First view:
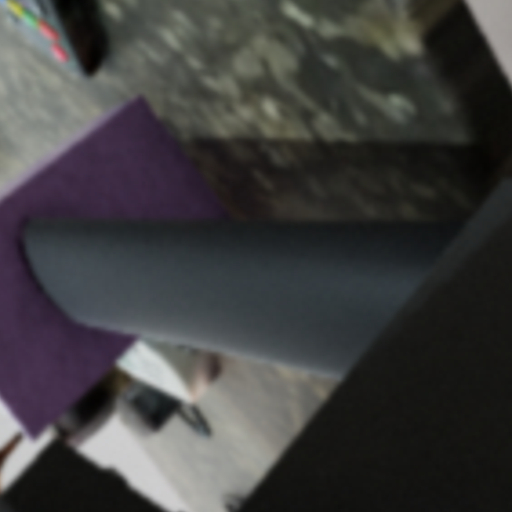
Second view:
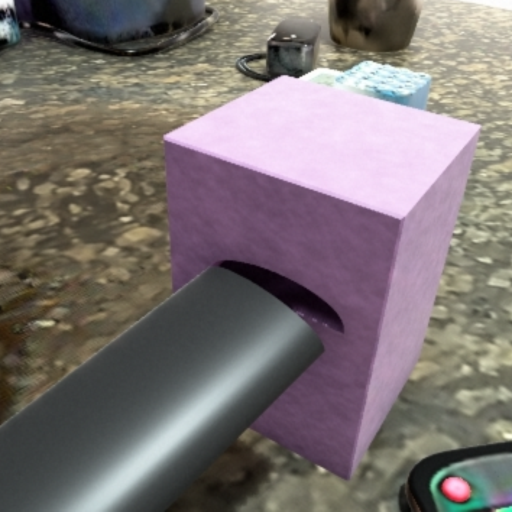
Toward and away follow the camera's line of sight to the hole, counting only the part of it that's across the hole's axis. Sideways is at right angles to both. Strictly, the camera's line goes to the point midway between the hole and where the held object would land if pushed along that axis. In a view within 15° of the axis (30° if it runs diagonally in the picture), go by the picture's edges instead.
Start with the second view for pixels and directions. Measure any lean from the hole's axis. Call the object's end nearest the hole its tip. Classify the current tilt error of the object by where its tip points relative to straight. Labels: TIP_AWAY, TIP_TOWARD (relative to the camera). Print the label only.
TIP_TOWARD
